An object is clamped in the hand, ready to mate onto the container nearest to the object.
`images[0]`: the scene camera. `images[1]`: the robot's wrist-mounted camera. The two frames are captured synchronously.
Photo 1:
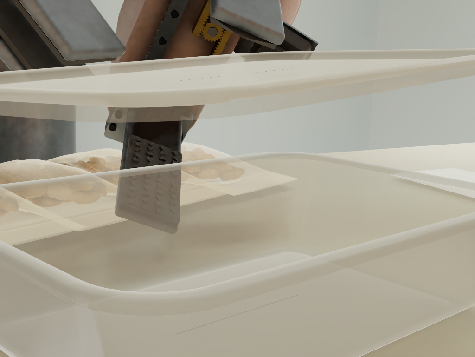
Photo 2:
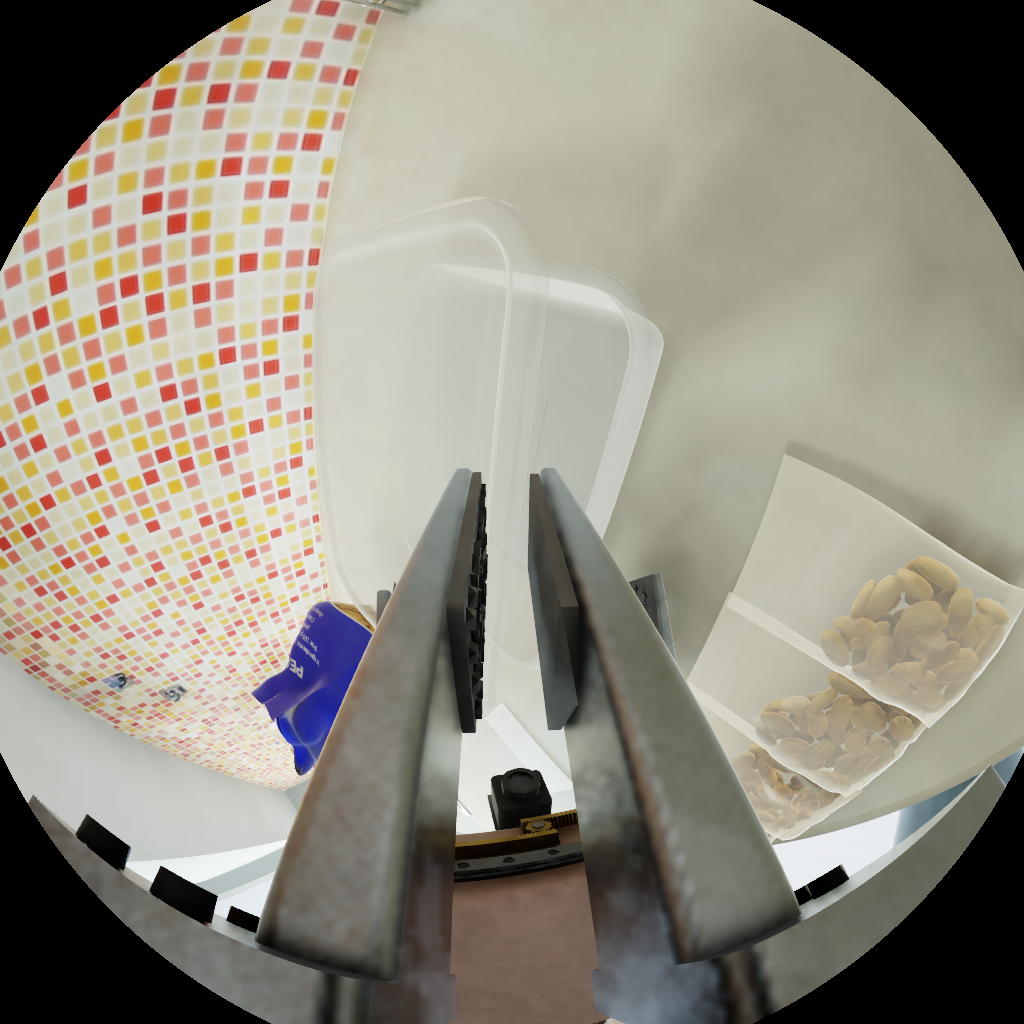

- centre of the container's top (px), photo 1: (246, 196)
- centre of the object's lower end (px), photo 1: (238, 79)
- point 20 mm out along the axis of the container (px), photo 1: (248, 131)
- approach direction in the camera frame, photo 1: [-0.03, 0.98, 0.20]
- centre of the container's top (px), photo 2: (472, 476)
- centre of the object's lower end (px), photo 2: (388, 480)
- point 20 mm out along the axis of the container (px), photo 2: (430, 490)
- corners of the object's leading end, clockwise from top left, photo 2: (324, 247), (561, 186), (491, 731), (344, 583)
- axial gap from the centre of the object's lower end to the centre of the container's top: 36.0 mm
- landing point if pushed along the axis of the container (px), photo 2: (469, 455)
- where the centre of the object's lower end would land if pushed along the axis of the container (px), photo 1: (234, 201)

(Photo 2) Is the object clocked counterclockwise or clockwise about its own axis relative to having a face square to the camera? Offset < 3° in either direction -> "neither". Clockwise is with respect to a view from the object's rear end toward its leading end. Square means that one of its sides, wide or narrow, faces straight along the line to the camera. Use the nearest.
clockwise

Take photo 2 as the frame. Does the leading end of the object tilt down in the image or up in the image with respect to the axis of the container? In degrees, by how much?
down, 1°

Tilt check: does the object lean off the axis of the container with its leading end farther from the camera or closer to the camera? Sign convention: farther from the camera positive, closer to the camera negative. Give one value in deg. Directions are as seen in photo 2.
4

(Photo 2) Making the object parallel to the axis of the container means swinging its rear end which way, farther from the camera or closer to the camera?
farther

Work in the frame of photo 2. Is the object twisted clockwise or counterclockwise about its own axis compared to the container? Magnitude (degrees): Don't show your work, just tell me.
counterclockwise, 6°

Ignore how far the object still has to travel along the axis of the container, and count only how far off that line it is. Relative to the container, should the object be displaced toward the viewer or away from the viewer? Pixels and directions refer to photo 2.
Away from the viewer

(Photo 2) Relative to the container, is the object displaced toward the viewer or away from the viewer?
Toward the viewer

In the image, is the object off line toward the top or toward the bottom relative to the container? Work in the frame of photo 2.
Toward the top

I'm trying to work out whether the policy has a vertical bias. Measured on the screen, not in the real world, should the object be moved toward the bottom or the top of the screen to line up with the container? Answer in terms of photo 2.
Bottom
